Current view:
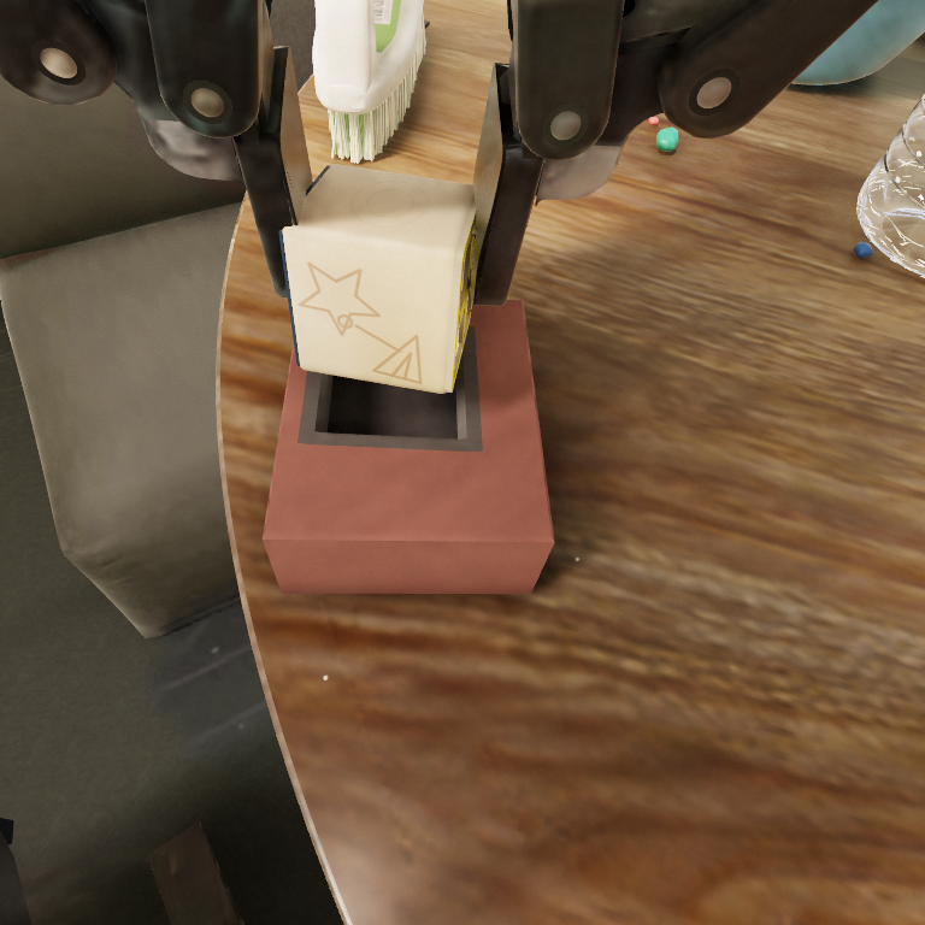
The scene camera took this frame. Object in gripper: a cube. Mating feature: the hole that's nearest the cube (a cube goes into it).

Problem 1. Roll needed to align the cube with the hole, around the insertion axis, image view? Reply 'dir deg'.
ccw 10.9
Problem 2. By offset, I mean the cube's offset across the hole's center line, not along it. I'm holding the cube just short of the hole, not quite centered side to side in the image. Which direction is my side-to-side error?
Leftward.
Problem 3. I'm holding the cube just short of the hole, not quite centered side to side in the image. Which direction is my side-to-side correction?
Rightward.
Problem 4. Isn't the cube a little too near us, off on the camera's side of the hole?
No
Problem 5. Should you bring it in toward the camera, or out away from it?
In toward the camera
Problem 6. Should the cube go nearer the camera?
Yes
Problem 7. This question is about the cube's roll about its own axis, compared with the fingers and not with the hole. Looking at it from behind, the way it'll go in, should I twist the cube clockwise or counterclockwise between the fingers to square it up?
counterclockwise
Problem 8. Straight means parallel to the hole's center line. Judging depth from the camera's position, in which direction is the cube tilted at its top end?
Away from the camera's position
